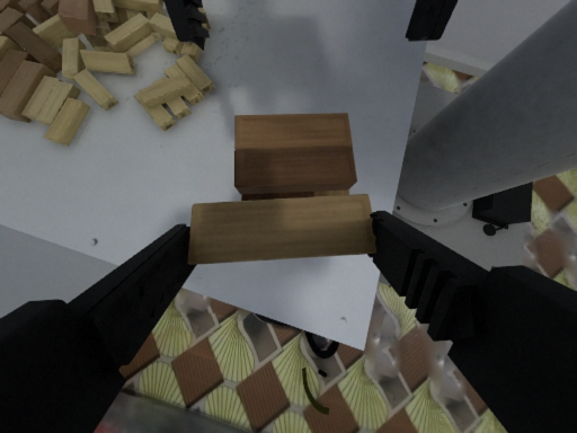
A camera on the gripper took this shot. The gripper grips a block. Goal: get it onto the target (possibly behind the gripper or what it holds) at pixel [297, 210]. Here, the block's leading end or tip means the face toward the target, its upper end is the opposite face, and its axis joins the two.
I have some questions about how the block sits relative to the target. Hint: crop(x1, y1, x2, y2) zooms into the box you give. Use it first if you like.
crop(180, 80, 450, 350)
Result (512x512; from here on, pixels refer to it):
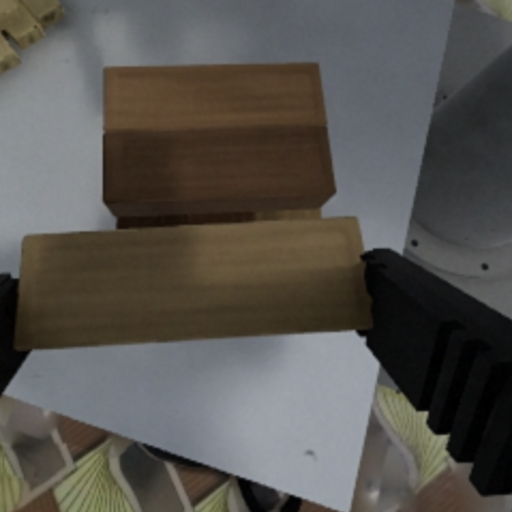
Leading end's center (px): (196, 290)
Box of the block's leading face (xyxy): [45, 236, 350, 350]
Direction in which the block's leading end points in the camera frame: [0.00, 0.26, 0.97]
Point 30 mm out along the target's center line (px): (233, 216)
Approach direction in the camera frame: [-0.04, 0.20, 0.98]
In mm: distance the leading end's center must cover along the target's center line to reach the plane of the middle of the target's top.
Unclear when looking along the axis: roughly 16 to 28 mm. A look from the side would help.
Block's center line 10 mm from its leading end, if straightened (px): (196, 285)
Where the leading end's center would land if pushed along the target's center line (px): (195, 299)
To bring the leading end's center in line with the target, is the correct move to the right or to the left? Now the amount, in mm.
Right, 8.1 mm
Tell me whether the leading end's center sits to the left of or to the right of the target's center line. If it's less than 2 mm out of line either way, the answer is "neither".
Left
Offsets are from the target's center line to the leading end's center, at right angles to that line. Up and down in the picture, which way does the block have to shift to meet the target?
Up
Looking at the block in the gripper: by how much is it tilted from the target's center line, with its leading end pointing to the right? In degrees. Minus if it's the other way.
+2
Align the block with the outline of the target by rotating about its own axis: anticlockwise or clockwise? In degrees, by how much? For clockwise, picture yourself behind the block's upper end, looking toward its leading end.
Clockwise, 1°
